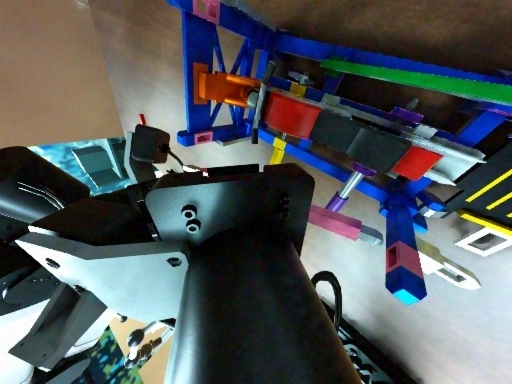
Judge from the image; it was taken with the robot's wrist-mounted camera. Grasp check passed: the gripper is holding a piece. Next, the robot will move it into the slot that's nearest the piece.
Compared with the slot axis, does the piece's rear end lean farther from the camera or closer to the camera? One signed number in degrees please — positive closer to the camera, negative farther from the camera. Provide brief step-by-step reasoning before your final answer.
If it were straight, the piece would be seen about 71° from end-on
It's seen about 78° from end-on
Its rear end leans 78 - 71 = 7° farther from the camera, so its leading end points closer to the camera
Final answer: -7

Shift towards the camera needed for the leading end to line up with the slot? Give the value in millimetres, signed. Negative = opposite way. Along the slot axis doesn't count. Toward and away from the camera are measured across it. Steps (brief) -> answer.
Leading end at (382, 239), slot at (392, 256)
Gap along the axis ≈ 10.5 mm
Pushed straight in, it lands at (399, 250)
Its miss has a component of 1.8 px closer to the camera
Scale that way ≈ 0.83 px/mm
Offset = 1.8 / 0.83 = 2.2 mm
Final answer: -2.2

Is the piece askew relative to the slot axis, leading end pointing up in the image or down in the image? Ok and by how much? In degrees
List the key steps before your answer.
Leading end at (382, 239)
50 mm back along its center line: (307, 211)
If it were straight, that would be at (313, 198)
The difference has a component of 15.1 px down in the image
At about 1.28 px/mm, that's 15.1 / 1.28 = 11.8 mm
Its rear end leans asin(11.8 / 50) = 14° that way, so its leading end points up in the image
Final answer: 14 degrees up

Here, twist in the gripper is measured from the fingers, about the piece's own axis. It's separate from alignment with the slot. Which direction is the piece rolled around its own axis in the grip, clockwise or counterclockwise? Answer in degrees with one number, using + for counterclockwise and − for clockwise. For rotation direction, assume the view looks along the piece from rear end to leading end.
10

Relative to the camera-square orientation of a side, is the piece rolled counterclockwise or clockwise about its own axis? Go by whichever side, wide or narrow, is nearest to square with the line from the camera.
clockwise

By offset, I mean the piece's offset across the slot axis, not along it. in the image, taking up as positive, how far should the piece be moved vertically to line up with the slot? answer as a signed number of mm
-5.9 mm

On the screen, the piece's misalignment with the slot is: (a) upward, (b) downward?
(a) upward

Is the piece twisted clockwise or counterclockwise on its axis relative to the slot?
counterclockwise

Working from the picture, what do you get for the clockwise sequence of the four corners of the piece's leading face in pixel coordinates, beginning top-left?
(383, 233), (384, 241), (381, 246), (380, 238)

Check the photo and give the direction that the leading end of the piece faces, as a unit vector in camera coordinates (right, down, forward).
[0.82, 0.30, -0.49]
